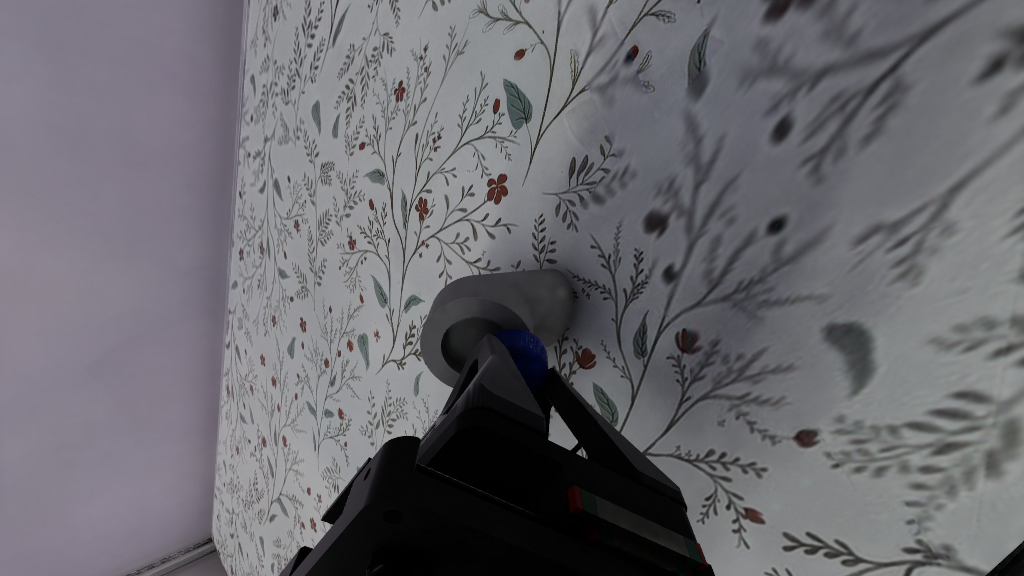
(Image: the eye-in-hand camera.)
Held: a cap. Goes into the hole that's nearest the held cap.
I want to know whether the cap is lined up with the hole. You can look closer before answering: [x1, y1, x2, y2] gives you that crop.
[390, 230, 660, 500]
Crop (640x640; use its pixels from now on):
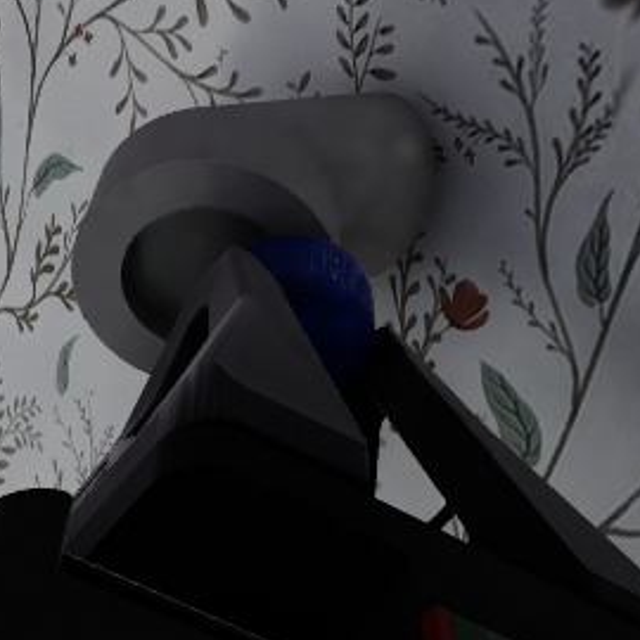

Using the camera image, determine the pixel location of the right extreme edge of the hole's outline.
(291, 288)

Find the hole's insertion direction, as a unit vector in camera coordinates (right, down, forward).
[0.01, -0.43, 0.90]

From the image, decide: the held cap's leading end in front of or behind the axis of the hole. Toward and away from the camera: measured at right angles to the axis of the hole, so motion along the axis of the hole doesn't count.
behind

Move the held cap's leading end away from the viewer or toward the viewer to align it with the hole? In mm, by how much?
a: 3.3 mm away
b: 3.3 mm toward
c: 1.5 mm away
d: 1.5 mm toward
d

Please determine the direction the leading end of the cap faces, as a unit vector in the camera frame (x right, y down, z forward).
[0.00, -0.48, 0.87]

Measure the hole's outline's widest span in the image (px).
171 px

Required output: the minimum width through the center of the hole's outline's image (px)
143 px

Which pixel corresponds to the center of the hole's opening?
(206, 281)

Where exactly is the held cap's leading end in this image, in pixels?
(292, 300)

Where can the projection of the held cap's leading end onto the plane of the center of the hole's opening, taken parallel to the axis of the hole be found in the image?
(292, 295)

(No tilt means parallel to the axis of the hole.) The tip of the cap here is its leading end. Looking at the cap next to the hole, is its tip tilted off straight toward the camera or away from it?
Its tip is tilted off toward the camera.

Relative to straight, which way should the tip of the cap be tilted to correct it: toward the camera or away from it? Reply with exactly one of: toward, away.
away

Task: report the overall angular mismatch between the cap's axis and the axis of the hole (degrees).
4°
